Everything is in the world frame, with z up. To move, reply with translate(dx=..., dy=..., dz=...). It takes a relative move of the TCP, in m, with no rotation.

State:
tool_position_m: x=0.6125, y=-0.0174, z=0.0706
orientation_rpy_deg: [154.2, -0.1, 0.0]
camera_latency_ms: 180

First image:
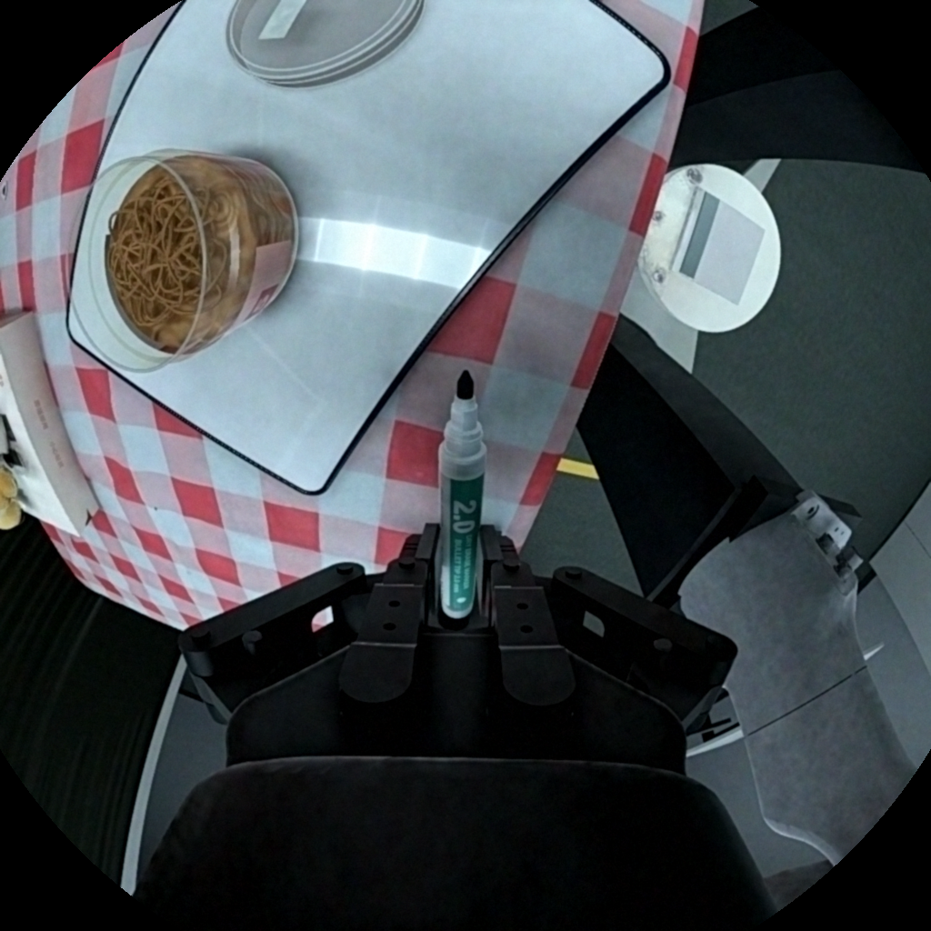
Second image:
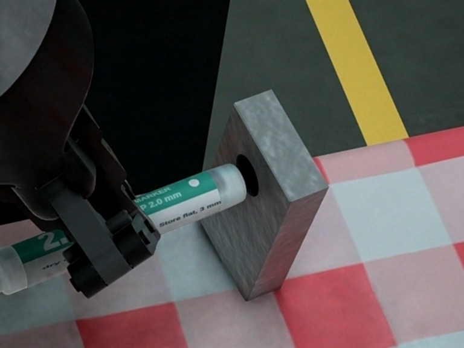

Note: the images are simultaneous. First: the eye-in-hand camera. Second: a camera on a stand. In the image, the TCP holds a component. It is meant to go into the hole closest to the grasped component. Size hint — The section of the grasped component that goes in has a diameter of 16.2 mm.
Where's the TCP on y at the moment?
-0.0174
